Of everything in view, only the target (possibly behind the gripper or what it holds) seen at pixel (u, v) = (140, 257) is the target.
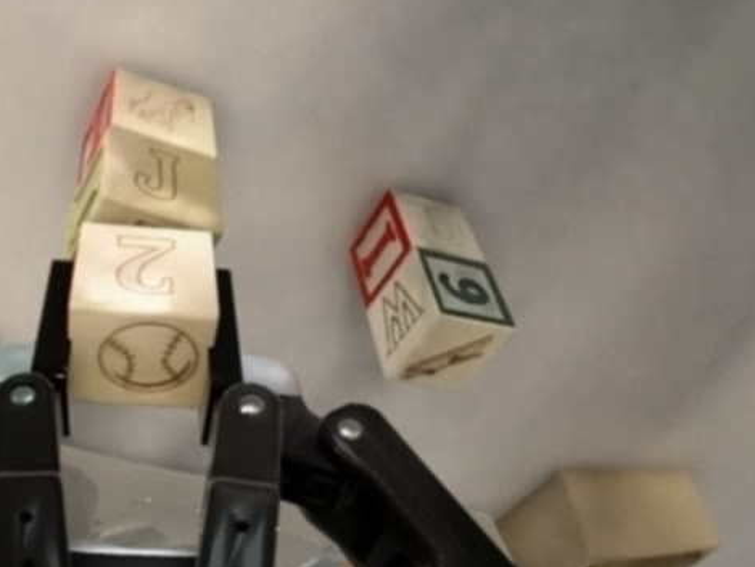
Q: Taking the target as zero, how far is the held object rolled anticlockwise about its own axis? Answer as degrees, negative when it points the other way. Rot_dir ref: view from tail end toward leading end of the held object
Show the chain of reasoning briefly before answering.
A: Across its leading end, its midline runs from [79, 269] to [204, 278]
Matched to the target, that would run from [82, 254] to [199, 293]
So it's rolled about 18° anticlockwise
Answer: 18
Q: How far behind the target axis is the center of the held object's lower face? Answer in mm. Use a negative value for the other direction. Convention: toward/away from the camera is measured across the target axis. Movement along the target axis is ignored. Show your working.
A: Leading end at [142, 274], target at [140, 257]
Gap along the axis ≈ 3.9 mm
Pushed straight on, it lands at [142, 263]
Its miss has a component of 6.4 px away from the viewer
Scale that way ≈ 2.94 px/mm
Offset = 6.4 / 2.94 = 2.2 mm
Answer: 2.2
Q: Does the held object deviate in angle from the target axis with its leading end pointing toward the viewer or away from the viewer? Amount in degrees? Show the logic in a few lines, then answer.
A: If it were straight, the held object would be seen about 45° from end-on
It's seen about 39° from end-on
Its tail end leans 45 - 39 = 6° toward the viewer, so its leading end points away from the viewer
Answer: 6° away
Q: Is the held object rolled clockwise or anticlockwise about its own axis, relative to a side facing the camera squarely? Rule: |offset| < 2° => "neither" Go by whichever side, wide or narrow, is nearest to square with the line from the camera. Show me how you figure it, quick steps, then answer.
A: Across its leading end, its midline runs from [79, 269] to [204, 278]
Square to the camera, that would run from [79, 271] to [205, 276]
So it's rolled about 3° clockwise
Answer: clockwise
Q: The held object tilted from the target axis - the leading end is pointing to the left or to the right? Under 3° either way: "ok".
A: ok
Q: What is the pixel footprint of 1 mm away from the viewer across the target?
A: 3.0
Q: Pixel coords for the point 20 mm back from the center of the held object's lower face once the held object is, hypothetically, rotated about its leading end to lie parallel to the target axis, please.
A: [141, 337]
